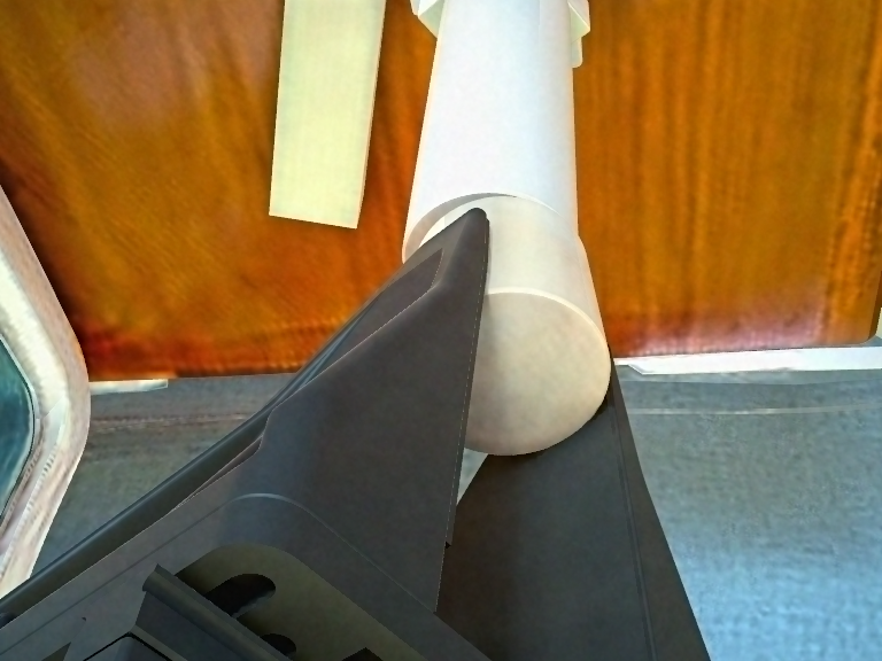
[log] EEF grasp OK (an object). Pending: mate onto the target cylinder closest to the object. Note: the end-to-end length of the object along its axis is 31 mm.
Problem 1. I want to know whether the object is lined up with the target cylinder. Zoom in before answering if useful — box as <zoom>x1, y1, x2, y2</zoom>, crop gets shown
<zoom>290, 110, 670, 490</zoom>
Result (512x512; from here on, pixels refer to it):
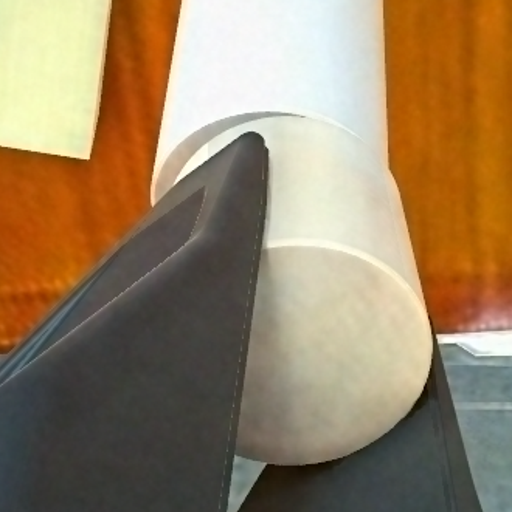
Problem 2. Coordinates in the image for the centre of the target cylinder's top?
[269, 206]
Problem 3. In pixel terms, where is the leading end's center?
[283, 220]
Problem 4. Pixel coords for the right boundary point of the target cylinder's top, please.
[389, 212]
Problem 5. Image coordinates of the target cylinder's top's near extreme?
[273, 108]
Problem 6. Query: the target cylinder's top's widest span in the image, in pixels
239
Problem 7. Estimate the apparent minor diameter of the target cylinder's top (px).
182
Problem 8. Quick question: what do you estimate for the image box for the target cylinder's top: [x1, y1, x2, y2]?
[150, 110, 389, 293]
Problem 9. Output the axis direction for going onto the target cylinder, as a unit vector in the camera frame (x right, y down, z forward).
[0.07, -0.68, 0.73]
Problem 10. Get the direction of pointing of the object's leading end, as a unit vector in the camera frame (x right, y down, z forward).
[0.00, -0.54, 0.84]
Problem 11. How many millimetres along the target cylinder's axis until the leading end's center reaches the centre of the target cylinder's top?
2.9 mm
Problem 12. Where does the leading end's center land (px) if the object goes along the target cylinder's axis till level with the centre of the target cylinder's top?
[283, 205]
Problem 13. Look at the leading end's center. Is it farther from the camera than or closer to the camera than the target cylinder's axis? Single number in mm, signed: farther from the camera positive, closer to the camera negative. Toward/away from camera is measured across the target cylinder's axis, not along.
-0.2
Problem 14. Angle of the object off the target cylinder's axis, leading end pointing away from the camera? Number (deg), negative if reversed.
10.7
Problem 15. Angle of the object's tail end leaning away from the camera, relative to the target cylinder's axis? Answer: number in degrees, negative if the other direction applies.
-10.7
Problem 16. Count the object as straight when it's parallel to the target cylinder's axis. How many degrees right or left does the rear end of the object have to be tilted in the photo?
3.7° left.
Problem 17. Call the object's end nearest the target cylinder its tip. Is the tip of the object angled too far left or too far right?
Too far left
